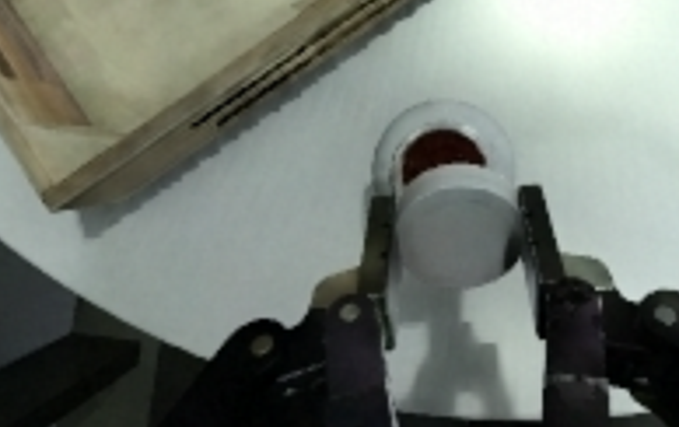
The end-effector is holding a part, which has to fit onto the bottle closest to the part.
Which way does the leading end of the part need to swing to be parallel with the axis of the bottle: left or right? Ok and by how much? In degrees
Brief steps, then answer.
Leading end at [459, 216]
10 mm back along its center line: [460, 238]
If it were straight, that would be at [459, 221]
The difference has a component of 0.9 px right
At about 3.38 px/mm, that's 0.9 / 3.38 = 0.3 mm
Its tail end leans asin(0.3 / 10) = 2° that way, so its leading end points left
Answer: 2 degrees right

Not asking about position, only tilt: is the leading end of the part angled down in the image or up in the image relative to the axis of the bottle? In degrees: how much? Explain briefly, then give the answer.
Leading end at [459, 216]
10 mm back along its center line: [460, 238]
If it were straight, that would be at [459, 221]
The difference has a component of 18.0 px down in the image
At about 3.44 px/mm, that's 18.0 / 3.44 = 5.2 mm
Its tail end leans asin(5.2 / 10) = 31° that way, so its leading end points up in the image
Answer: 31 degrees up

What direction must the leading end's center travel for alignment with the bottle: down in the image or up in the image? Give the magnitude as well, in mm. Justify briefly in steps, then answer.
Leading end at [459, 216], bottle at [442, 174]
Gap along the axis ≈ 12.8 mm
Pushed straight on, it lands at [459, 211]
Its miss has a component of 37.1 px down in the image
Scale that way ≈ 2.99 px/mm
Offset = 37.1 / 2.99 = 12.4 mm
Answer: 12.4 mm up

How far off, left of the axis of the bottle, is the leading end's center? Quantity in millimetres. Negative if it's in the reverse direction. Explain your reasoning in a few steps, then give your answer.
Leading end at [459, 216], bottle at [442, 174]
Gap along the axis ≈ 12.8 mm
Pushed straight on, it lands at [459, 211]
Its miss has a component of 17.0 px right
Scale that way ≈ 2.96 px/mm
Offset = 17.0 / 2.96 = 5.7 mm
Answer: -5.7

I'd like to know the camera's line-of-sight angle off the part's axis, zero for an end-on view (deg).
39
